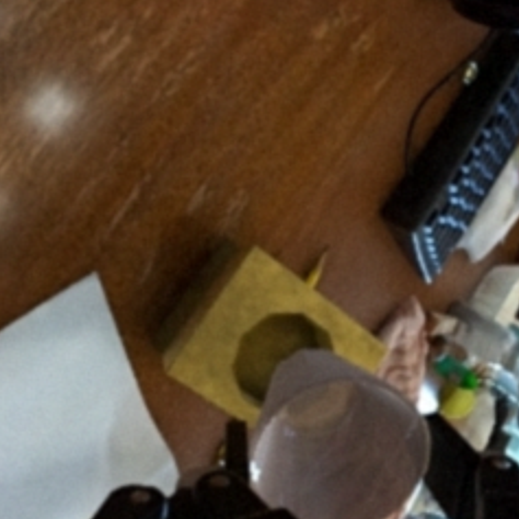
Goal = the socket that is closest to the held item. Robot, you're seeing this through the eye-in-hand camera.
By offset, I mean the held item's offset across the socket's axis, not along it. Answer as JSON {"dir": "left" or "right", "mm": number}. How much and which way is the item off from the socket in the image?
{"dir": "right", "mm": 5}

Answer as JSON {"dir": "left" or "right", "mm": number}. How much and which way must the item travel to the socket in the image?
{"dir": "left", "mm": 5}

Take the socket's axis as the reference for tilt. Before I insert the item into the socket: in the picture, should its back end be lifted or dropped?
Lifted

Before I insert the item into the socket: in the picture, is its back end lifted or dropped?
Dropped

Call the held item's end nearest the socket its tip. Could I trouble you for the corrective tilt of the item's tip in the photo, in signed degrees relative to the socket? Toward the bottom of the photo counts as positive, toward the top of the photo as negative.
+9°

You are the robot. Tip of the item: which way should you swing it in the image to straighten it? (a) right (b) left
b

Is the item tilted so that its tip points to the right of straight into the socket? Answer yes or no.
yes

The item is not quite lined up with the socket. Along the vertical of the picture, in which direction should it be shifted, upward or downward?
Upward
